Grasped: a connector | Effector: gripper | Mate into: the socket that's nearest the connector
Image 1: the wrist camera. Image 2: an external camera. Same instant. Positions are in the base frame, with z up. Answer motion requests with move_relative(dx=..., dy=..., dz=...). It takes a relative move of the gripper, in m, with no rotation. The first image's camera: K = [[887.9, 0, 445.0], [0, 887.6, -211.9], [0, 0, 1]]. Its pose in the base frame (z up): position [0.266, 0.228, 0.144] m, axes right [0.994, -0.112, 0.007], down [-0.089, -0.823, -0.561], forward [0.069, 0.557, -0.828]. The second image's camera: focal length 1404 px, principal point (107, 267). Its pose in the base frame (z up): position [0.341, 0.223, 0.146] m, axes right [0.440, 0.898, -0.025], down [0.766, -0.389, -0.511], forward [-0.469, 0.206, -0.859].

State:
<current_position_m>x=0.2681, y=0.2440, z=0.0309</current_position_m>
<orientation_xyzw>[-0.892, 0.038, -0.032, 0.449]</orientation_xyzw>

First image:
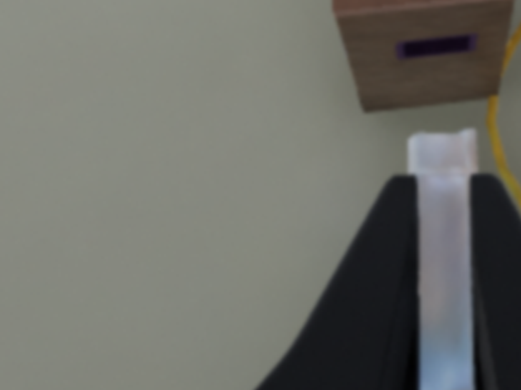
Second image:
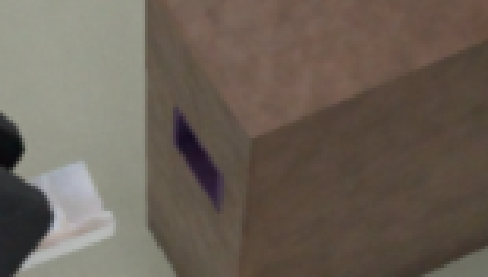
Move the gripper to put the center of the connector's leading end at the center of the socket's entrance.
move_relative(dx=0.0004, dy=0.0105, dz=0.0001)
